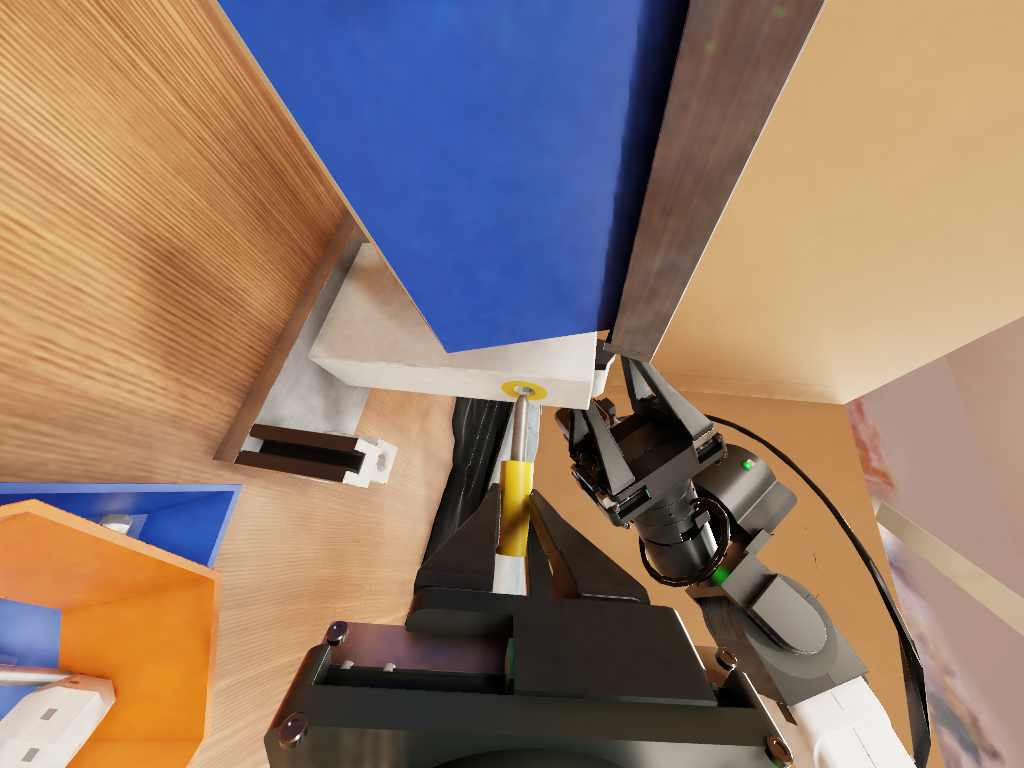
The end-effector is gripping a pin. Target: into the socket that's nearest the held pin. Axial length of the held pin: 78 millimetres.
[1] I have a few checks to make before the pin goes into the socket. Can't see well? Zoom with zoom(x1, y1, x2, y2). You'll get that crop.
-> zoom(490, 370, 590, 470)
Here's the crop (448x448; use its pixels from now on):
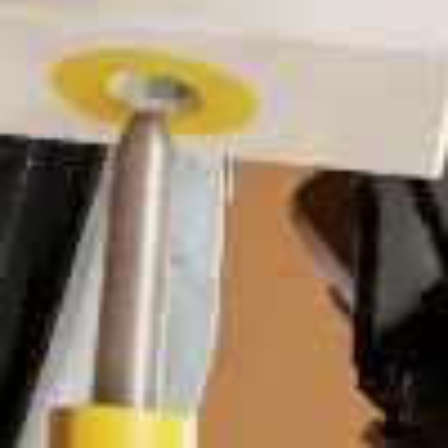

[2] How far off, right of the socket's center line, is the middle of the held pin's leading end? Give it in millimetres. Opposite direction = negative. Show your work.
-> Leading end at (148, 114), socket at (153, 93)
Gap along the axis ≈ 2.9 mm
Pushed straight in, it lands at (152, 93)
Its miss has a component of 1.4 px left
Scale that way ≈ 8.08 px/mm
Offset = 1.4 / 8.08 = 0.2 mm
Answer: -0.2

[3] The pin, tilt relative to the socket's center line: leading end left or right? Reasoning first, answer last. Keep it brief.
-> Leading end at (148, 114)
30 mm back along its center line: (128, 360)
If it were straight, that would be at (109, 355)
The difference has a component of 19.9 px right
At about 8.67 px/mm, that's 19.9 / 8.67 = 2.3 mm
Its tail end leans asin(2.3 / 30) = 4° that way, so its leading end points left
Answer: Left
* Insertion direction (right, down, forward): [0.17, -0.91, 0.39]
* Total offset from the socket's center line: 0.2 mm
